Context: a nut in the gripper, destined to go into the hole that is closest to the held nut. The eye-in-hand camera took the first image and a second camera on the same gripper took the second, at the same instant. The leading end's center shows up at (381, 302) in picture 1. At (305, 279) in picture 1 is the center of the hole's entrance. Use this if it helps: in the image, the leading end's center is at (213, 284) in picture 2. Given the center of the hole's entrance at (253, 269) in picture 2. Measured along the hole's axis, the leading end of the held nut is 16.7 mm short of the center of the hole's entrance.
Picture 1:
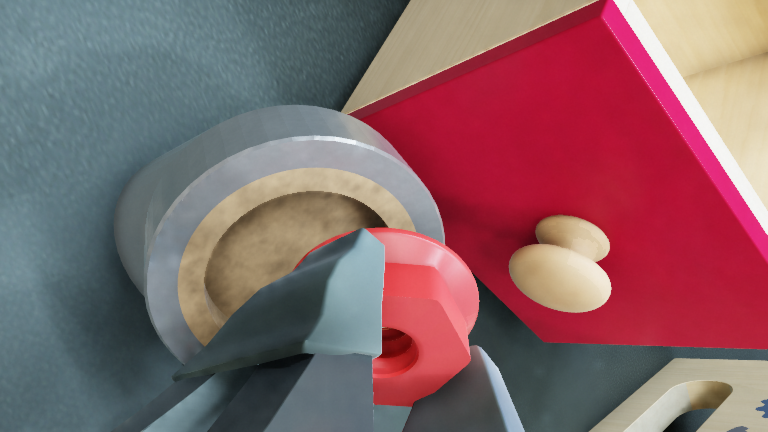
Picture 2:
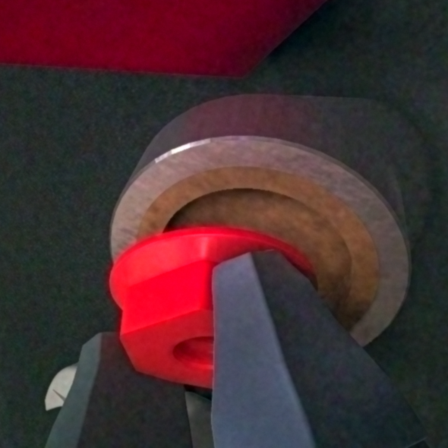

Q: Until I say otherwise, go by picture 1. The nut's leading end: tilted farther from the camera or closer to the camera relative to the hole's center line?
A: Closer
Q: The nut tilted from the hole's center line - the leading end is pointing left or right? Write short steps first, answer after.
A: Leading end at (381, 302)
10 mm back along its center line: (381, 342)
If it were straight, that would be at (398, 336)
The difference has a component of 18.8 px left
At about 5.77 px/mm, that's 18.8 / 5.77 = 3.3 mm
Its tail end leans asin(3.3 / 10) = 19° that way, so its leading end points right
Final answer: Right
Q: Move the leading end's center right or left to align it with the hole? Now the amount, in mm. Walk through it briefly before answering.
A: Leading end at (381, 302), hole at (305, 279)
Gap along the axis ≈ 16.7 mm
Pushed straight in, it lands at (357, 256)
Its miss has a component of 57.3 px right
Scale that way ≈ 4.85 px/mm
Offset = 57.3 / 4.85 = 11.8 mm
Final answer: Left, 11.8 mm
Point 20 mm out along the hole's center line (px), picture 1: (327, 340)
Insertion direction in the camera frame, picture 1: [-0.30, -0.47, 0.83]
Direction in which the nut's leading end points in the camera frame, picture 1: [0.01, -0.59, 0.81]
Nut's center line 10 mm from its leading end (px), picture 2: (212, 339)
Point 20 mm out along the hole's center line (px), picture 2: (238, 345)
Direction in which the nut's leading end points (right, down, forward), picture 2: [0.02, -0.74, 0.67]
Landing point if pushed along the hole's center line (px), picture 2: (229, 225)
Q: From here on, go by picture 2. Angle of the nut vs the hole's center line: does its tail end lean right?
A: Yes
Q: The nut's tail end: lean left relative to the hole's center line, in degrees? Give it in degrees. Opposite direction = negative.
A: -12
